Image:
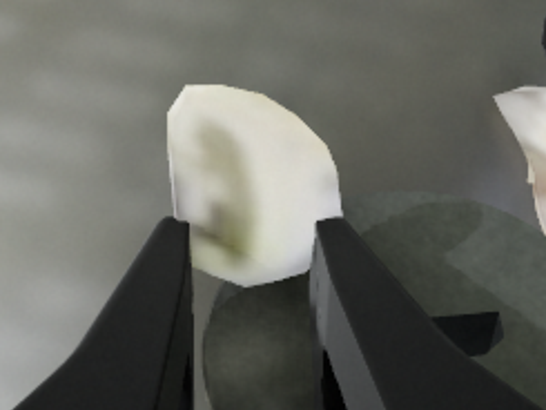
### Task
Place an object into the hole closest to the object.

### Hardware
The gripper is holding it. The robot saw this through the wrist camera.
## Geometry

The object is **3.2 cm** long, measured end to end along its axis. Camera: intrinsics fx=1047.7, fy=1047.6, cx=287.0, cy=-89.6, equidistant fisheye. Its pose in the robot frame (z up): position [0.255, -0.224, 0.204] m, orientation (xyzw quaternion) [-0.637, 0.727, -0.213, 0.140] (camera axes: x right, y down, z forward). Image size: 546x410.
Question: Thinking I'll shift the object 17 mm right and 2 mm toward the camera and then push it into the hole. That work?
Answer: No. Swing the object's tail end 7° right and 2° away from the camera, pivoting on its leading end. Then make that move, and slide it straight in.
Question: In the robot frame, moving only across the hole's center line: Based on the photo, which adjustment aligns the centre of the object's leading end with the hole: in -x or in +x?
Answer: -x
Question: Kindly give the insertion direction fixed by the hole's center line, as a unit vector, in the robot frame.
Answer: [-0.47, 0.00, -0.88]
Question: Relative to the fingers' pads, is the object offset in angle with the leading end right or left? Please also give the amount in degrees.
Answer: Right, 9°
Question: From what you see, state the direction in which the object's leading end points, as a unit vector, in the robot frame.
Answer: [-0.46, -0.12, -0.88]
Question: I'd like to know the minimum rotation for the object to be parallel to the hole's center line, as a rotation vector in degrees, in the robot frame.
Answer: [6, 1, -3]
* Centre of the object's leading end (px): (271, 278)
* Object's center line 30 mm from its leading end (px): (228, 95)
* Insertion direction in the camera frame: [0.01, 0.84, 0.54]
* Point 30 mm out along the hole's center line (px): (436, 169)
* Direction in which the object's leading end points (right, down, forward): [0.12, 0.82, 0.57]
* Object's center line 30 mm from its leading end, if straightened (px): (265, 86)
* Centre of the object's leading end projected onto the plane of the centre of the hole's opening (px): (272, 317)
